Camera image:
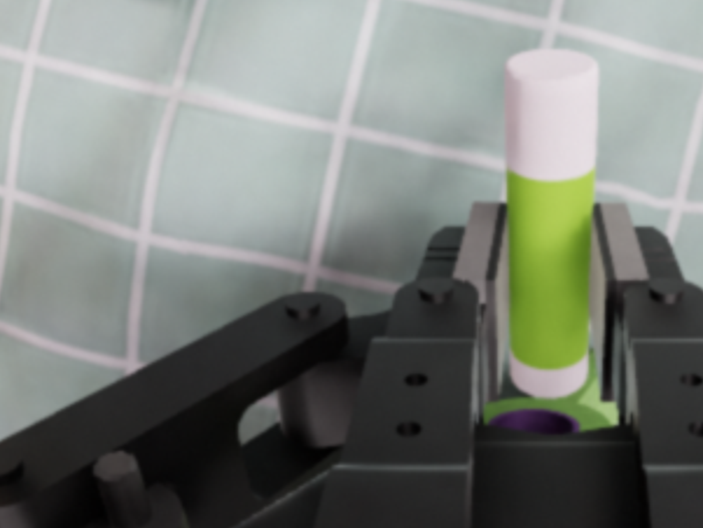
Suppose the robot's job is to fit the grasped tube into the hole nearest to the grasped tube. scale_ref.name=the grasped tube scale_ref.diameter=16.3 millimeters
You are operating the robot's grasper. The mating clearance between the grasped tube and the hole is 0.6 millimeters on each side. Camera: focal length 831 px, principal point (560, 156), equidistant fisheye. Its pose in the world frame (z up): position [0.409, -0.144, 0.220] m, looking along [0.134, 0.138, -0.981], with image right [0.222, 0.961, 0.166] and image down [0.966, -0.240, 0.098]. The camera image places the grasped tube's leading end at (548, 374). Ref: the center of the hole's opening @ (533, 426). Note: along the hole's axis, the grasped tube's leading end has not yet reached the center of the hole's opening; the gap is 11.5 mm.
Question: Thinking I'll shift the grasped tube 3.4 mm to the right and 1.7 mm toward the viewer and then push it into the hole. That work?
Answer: Not yet. That move goes the wrong way. Swing the grasped tube's rear end 20 degrees away from the viewer, pivoting on its leading end. Move the grasped tube 3.4 mm to the left and 1.7 mm toward the viewer. Then guide it straight in.

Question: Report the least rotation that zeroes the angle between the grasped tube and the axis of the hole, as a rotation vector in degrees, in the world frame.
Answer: [-5, -20, -3]

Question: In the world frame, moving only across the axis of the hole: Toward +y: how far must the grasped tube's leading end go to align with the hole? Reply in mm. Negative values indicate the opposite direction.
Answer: -3.5

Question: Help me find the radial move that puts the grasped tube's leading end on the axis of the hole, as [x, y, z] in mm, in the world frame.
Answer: [-0.8, -3.5, 1.2]

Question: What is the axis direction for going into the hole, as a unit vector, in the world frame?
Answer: [0.97, -0.23, 0.00]

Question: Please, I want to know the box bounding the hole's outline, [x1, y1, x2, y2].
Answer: [492, 411, 573, 443]

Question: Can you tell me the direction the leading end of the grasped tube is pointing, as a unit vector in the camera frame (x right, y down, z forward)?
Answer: [-0.01, 0.90, 0.44]

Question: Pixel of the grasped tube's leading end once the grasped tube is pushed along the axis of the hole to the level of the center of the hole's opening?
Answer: (548, 423)

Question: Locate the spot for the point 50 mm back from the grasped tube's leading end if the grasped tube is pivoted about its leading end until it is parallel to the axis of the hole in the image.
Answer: (549, 140)
